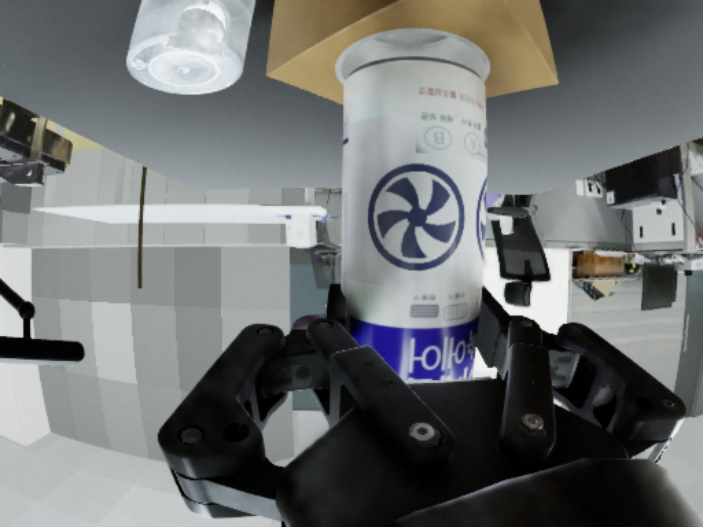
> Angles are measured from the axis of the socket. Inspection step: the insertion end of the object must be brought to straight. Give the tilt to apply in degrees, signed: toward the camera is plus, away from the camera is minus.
-8°
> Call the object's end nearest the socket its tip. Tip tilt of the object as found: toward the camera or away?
As found, the tip is tilted 8° toward the camera.
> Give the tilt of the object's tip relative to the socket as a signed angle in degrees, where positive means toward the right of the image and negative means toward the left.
+2°
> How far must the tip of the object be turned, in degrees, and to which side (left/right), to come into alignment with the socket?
2 degrees, left
